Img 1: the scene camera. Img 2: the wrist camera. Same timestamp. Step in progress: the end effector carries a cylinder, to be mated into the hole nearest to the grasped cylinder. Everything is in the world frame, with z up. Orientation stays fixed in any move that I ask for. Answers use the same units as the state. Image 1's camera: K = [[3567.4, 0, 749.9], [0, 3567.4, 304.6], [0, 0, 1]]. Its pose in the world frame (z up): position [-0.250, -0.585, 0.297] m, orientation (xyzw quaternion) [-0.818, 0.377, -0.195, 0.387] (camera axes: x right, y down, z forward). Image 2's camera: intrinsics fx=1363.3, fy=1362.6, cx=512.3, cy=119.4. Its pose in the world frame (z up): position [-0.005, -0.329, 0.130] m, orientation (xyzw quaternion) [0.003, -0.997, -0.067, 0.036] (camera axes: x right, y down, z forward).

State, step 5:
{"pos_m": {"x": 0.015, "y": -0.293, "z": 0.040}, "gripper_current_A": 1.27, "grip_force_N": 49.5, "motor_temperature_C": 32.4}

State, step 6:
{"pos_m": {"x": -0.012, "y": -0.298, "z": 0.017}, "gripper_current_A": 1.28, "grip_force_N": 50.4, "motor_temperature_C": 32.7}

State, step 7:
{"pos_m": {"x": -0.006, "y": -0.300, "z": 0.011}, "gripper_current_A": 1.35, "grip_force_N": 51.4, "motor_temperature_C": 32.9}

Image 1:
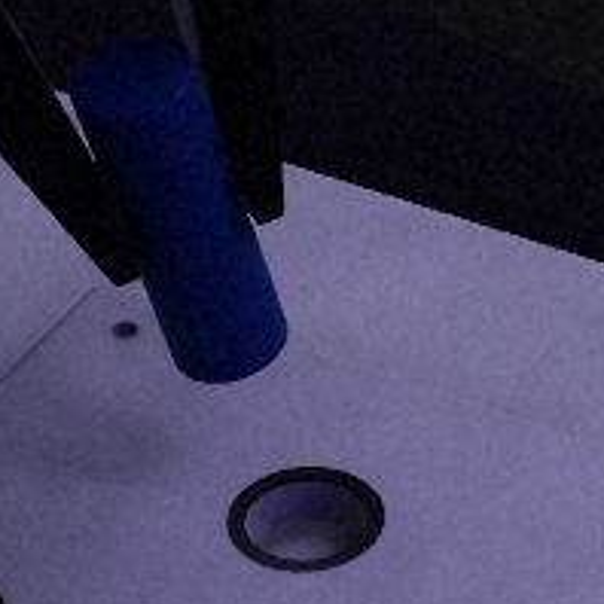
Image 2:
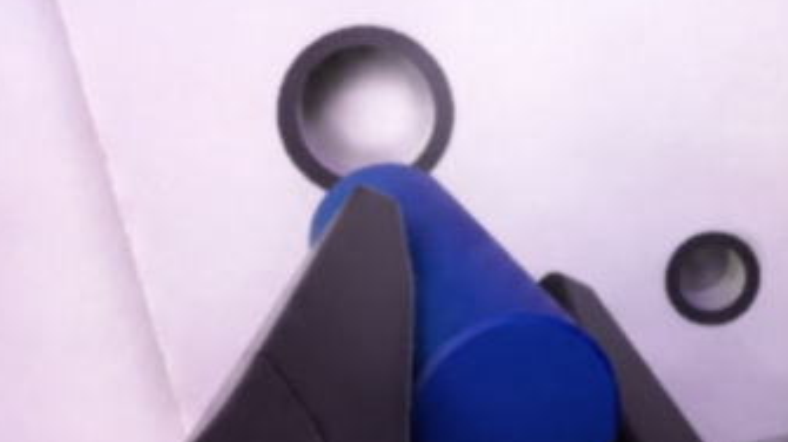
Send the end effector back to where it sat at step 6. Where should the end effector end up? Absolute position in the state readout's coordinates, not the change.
{"x": -0.012, "y": -0.298, "z": 0.017}
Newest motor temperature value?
32.9 C
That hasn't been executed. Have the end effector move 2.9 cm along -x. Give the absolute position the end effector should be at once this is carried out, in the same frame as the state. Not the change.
{"x": -0.035, "y": -0.300, "z": 0.011}
